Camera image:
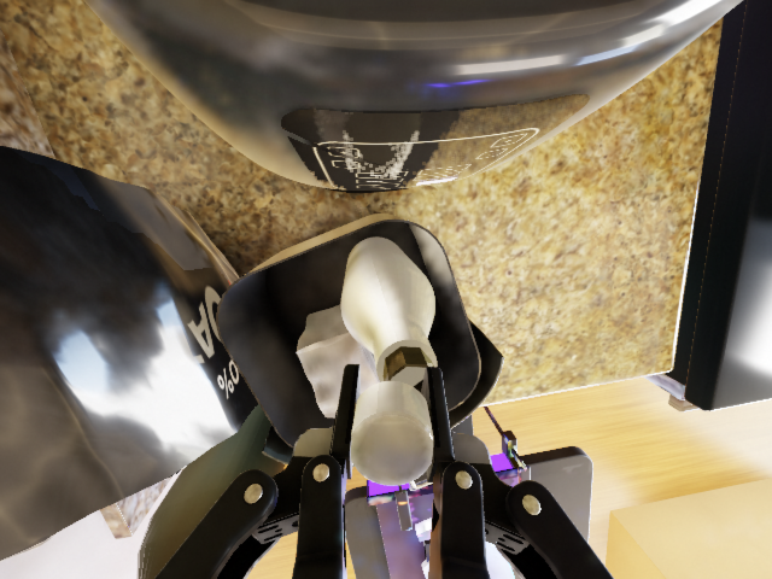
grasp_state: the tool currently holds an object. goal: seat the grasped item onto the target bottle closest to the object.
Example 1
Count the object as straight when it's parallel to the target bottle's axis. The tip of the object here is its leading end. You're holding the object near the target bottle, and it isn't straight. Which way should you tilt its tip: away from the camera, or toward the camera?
toward

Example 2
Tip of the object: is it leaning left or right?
Right.

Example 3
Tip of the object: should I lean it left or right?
Left.

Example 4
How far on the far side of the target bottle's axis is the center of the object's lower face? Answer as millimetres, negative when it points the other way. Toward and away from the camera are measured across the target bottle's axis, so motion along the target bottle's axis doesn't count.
+1.0

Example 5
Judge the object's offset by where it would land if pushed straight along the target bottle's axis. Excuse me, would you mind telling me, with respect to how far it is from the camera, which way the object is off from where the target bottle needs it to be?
Too far from the camera

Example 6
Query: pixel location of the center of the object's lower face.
(391, 415)

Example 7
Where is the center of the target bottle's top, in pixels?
(413, 388)

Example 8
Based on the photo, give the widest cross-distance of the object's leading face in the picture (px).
76 px

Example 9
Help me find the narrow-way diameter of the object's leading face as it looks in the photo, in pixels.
68 px

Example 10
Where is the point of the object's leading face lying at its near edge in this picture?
(383, 381)

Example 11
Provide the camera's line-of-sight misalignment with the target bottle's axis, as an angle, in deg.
35 deg

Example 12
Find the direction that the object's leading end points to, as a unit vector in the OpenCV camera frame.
[0.02, -0.20, 0.98]

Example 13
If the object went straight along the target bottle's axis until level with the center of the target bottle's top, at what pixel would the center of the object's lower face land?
(388, 395)

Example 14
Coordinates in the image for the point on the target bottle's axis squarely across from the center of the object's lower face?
(418, 407)

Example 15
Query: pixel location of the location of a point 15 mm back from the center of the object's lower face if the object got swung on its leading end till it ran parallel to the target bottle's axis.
(396, 443)
